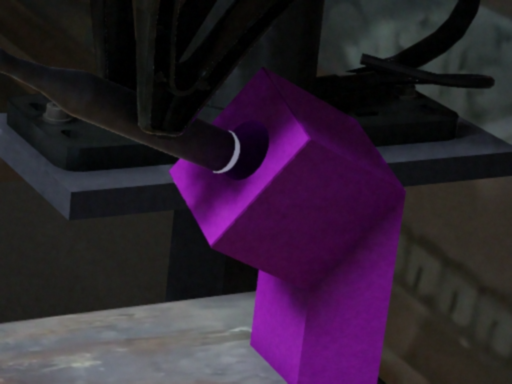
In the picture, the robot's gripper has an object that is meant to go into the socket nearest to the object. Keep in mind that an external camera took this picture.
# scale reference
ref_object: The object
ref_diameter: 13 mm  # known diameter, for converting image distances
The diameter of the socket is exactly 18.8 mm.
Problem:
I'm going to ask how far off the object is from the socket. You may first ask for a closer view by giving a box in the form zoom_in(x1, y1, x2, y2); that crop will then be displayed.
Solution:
zoom_in(110, 50, 320, 260)
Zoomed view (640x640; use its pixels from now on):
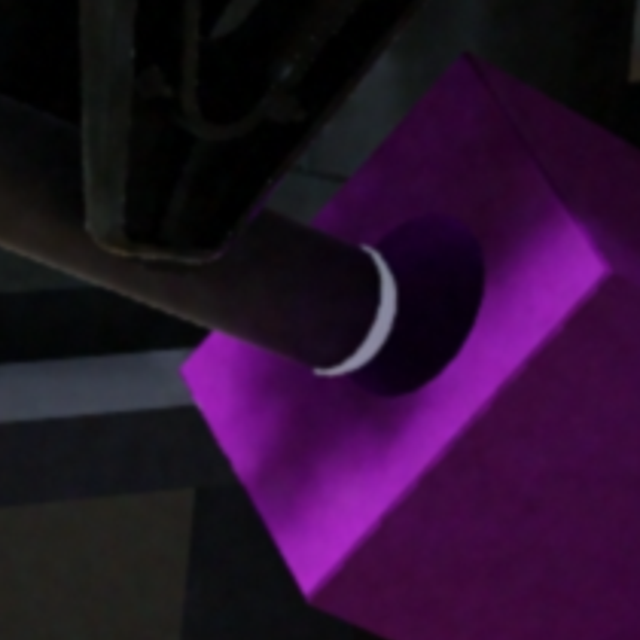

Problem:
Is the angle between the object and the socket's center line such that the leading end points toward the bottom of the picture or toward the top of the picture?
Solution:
up

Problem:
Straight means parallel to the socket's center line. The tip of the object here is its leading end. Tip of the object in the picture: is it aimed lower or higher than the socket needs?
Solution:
higher

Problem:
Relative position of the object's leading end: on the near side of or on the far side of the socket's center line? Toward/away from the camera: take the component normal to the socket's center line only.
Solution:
far side

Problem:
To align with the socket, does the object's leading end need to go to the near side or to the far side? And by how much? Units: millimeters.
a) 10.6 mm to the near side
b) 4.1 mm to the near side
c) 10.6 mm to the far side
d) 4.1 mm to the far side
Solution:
b

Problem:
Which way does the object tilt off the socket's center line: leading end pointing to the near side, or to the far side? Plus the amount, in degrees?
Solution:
near side, 1.4°

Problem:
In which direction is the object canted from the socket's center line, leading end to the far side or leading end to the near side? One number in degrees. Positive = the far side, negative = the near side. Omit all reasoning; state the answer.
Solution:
-1.4
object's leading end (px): (361, 318)
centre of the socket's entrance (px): (411, 305)
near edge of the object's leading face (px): (397, 336)
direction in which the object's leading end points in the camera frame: [0.70, 0.28, 0.66]
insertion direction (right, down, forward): [0.66, 0.33, 0.68]
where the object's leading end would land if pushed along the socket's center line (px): (370, 322)
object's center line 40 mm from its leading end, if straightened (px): (69, 169)
